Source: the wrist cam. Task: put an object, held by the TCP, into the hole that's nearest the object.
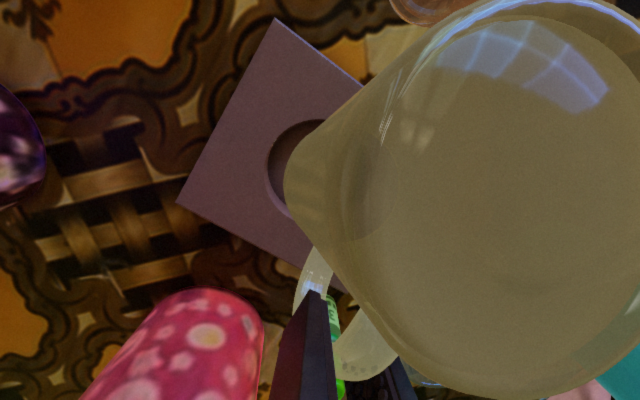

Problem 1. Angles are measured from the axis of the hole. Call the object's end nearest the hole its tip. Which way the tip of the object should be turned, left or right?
It should be turned to the right.
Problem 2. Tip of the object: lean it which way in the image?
Right
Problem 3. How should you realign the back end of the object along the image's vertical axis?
Tilt it down
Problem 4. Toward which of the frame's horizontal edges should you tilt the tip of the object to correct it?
Toward the top edge
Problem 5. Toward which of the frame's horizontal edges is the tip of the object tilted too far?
Toward the bottom edge
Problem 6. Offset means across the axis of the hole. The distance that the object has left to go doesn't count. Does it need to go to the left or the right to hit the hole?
left
